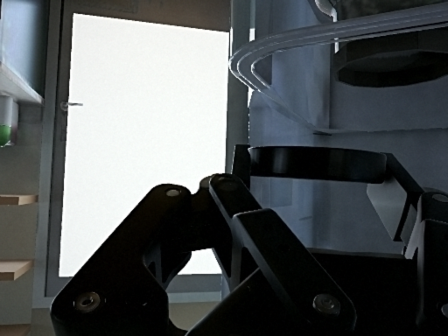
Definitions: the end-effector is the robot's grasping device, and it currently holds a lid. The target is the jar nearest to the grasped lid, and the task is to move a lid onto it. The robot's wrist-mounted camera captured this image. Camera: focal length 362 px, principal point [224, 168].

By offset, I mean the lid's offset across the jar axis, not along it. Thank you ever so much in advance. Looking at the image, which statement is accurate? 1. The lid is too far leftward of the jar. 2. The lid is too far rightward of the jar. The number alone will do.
1

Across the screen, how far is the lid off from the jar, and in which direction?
32.8 mm to the left

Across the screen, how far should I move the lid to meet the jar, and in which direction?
32.8 mm to the right

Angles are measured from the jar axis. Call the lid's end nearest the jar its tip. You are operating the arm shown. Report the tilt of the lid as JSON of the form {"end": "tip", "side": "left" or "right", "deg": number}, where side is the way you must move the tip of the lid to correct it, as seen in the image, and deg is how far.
{"end": "tip", "side": "left", "deg": 1.8}

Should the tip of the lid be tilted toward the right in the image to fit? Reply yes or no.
no

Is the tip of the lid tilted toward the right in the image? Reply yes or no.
yes
